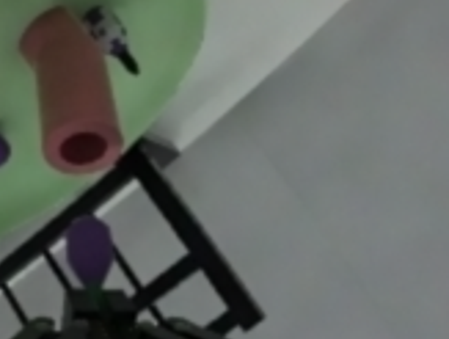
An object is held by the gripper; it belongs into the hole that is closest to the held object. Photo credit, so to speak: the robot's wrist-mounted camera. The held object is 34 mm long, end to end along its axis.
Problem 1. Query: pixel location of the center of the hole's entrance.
[83, 149]
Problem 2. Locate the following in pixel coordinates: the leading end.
[86, 224]
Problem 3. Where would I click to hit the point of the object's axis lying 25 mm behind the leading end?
[94, 291]
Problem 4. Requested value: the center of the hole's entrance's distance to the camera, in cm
22.6 cm
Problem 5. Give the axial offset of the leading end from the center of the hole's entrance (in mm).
28 mm
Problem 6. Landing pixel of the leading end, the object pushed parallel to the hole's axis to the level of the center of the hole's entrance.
[78, 159]
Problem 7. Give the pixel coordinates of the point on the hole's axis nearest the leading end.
[92, 214]
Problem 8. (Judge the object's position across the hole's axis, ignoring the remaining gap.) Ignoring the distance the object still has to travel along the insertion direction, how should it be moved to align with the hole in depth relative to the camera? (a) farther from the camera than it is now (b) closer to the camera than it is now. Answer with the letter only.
b
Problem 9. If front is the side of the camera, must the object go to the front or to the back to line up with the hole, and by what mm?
To the front, 5 mm.
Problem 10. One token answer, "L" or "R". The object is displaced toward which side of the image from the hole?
L
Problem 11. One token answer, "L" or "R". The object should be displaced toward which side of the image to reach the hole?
R
